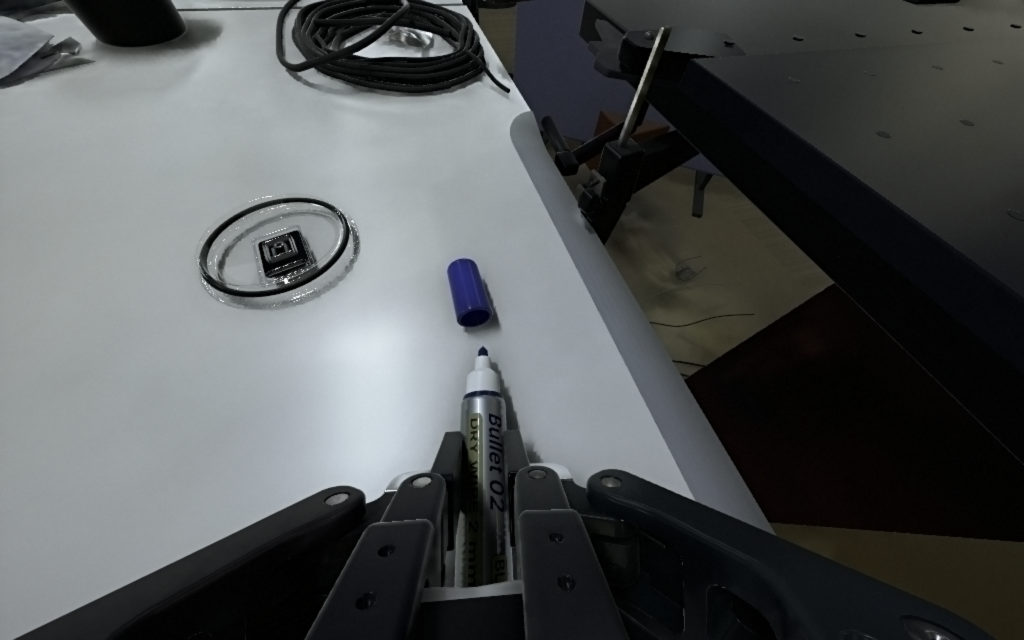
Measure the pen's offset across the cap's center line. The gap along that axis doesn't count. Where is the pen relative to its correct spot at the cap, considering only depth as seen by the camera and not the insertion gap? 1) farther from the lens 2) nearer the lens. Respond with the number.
2
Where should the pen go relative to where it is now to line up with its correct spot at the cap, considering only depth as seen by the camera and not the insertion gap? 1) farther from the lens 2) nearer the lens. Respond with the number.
1
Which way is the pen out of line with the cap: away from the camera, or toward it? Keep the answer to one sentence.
It is out of line toward the camera.
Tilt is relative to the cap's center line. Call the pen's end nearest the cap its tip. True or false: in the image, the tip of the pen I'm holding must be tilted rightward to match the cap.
False
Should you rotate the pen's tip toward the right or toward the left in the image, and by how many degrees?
Toward the left, 13°
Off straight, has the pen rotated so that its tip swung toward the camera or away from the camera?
Away from the camera
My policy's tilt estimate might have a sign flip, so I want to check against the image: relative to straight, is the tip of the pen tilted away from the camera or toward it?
The tip is tilted away from the camera.
